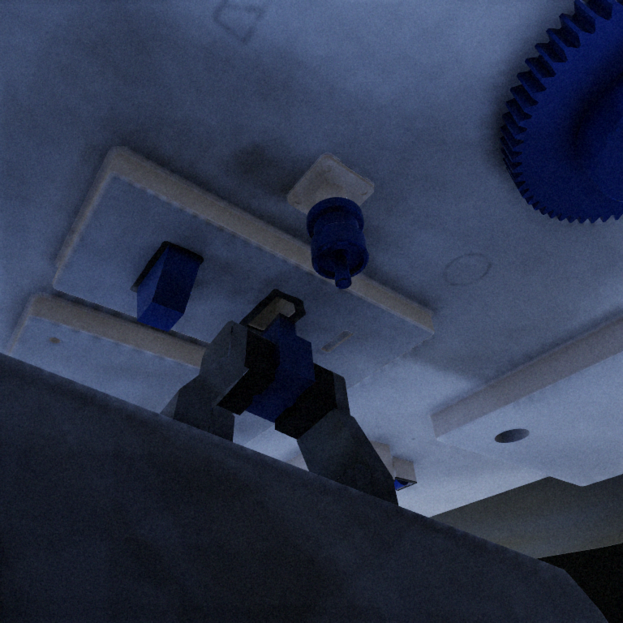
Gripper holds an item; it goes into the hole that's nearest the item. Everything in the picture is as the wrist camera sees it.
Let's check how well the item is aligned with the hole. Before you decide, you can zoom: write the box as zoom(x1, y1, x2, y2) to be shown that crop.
zoom(190, 260, 370, 440)
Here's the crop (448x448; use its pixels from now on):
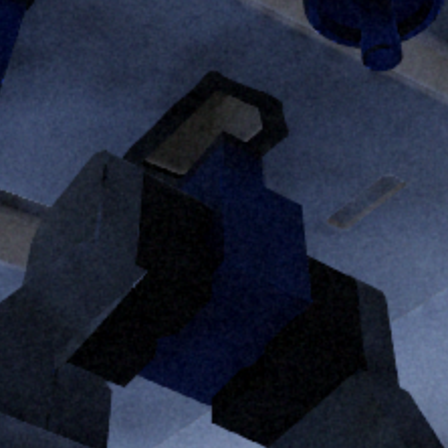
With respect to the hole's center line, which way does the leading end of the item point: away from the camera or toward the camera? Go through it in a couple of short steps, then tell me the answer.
Leading end at [212, 183]
20 mm back along its center line: [214, 293]
If it were straight, that would be at [214, 316]
The difference has a component of 19.2 px toward the camera
At about 4.24 px/mm, that's 19.2 / 4.24 = 4.5 mm
Its tail end leans asin(4.5 / 20) = 13° that way, so its leading end points away from the camera
So: away
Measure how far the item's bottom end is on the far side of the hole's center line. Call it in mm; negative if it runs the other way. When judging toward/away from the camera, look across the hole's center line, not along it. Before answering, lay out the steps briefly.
Leading end at [212, 183], hole at [209, 141]
Gap along the axis ≈ 4.4 mm
Pushed straight in, it lands at [212, 157]
Its miss has a component of 16.2 px away from the camera
Scale that way ≈ 4.6 px/mm
Offset = 16.2 / 4.6 = 3.5 mm
So: 3.5
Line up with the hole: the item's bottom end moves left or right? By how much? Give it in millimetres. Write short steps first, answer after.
Leading end at [212, 183], hole at [209, 141]
Gap along the axis ≈ 4.4 mm
Pushed straight in, it lands at [212, 157]
Its miss has a component of 3.2 px right
Scale that way ≈ 7.47 px/mm
Offset = 3.2 / 7.47 = 0.4 mm
So: left, 0.4 mm
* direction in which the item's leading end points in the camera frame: [-0.07, -0.61, 0.79]
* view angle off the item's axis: 41 degrees
